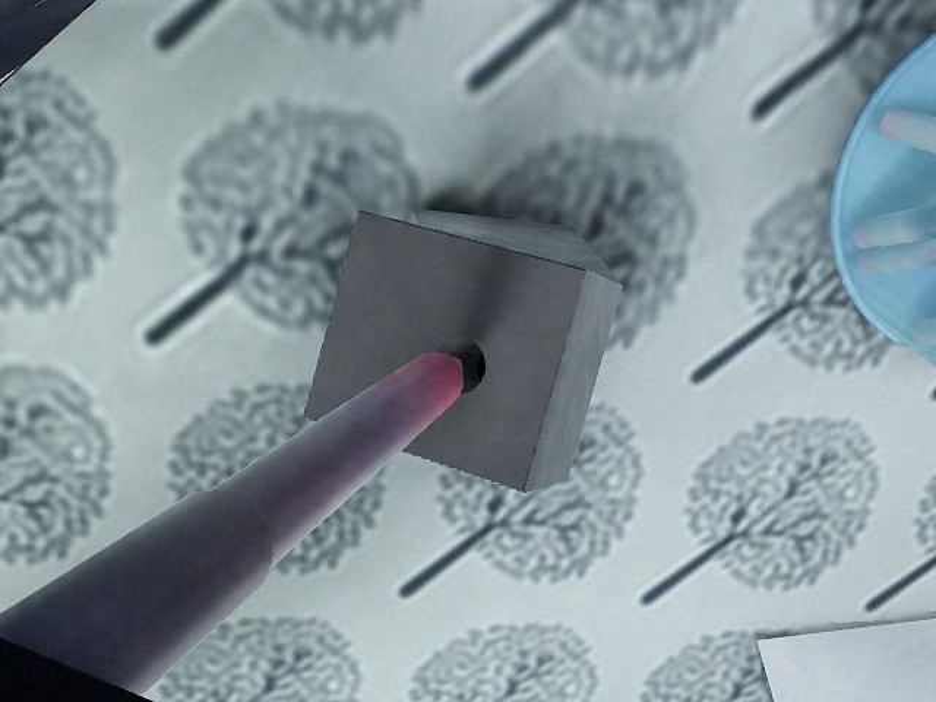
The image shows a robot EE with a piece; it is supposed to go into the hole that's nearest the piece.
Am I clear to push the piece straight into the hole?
Not yet. Tilt the piece's back end 10 deg up in the image and 9 deg farther from the camera, pivoting on its leading end. Then push it straight in.
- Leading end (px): (456, 364)
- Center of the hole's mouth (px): (458, 365)
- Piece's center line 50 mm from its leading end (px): (374, 426)
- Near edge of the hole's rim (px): (485, 367)
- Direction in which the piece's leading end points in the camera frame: [0.19, -0.14, 0.97]
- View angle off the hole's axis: 20 deg
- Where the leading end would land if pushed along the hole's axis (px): (457, 364)
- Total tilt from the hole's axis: 13 deg
